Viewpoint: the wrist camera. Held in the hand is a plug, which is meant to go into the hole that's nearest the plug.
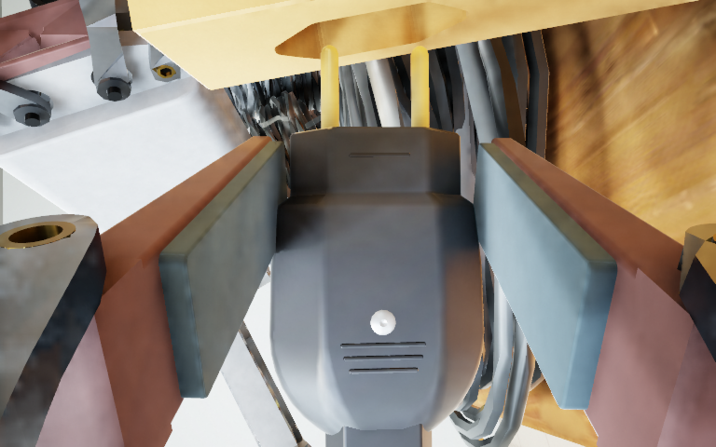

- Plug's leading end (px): (374, 46)
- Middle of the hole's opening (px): (370, 33)
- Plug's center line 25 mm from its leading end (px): (375, 165)
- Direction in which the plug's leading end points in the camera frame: [-0.01, -1.00, 0.00]
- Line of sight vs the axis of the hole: 70°
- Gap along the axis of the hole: 3 mm
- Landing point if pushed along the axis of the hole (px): (372, 32)
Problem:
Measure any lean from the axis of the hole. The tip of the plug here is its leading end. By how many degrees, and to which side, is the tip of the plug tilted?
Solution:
9° to the right
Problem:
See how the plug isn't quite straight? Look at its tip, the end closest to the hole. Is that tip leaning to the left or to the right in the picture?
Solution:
Right
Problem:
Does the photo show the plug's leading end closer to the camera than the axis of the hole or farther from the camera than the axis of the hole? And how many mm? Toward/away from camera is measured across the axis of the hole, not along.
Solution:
0 mm
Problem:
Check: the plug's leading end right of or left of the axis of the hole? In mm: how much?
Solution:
0 mm
